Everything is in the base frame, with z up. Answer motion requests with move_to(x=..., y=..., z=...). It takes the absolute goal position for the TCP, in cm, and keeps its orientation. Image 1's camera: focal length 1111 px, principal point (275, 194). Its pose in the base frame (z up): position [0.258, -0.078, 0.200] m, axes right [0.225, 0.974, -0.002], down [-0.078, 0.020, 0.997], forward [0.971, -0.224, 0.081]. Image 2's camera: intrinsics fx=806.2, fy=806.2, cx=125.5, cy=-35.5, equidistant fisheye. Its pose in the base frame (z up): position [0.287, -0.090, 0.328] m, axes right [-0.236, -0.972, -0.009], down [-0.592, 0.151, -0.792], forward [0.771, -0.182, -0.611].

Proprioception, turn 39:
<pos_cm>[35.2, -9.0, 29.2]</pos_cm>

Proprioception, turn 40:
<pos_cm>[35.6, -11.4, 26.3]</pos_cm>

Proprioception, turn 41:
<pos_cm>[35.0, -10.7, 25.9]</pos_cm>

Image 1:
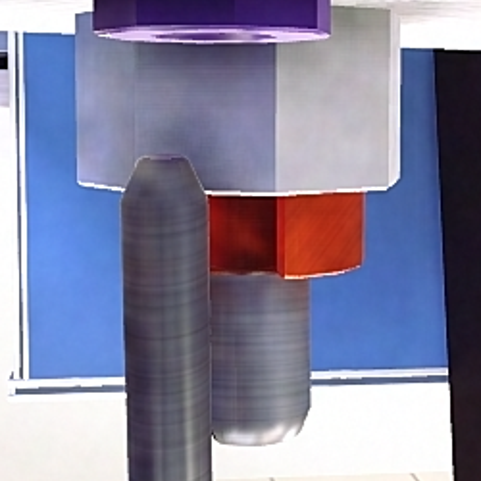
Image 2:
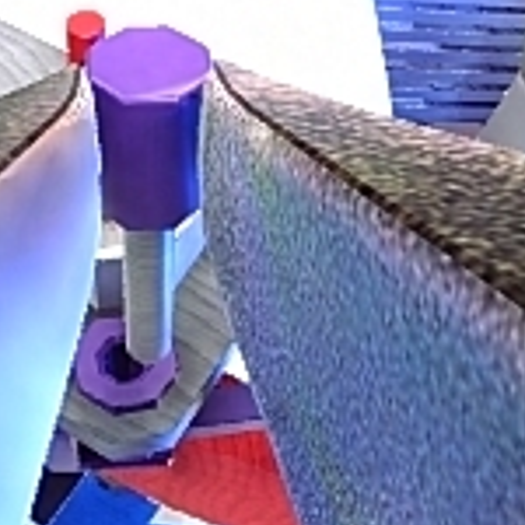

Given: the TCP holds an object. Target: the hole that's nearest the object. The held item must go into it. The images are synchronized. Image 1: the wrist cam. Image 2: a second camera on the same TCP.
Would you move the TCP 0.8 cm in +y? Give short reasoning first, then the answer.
Now at [35.0, -10.7, 25.9]
Move by [0.0, 0.8, 0.0]
x: 35.0 + 0.0 = 35.0
y: -10.7 + 0.8 = -9.9
z: 25.9 + 0.0 = 25.9
Answer: move_to(x=35.0, y=-9.9, z=25.9)
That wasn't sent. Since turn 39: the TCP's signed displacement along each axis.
[-0.2, -1.7, -3.3]
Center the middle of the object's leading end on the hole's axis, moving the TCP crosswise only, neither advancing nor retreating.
move_to(x=35.4, y=-10.4, z=25.9)
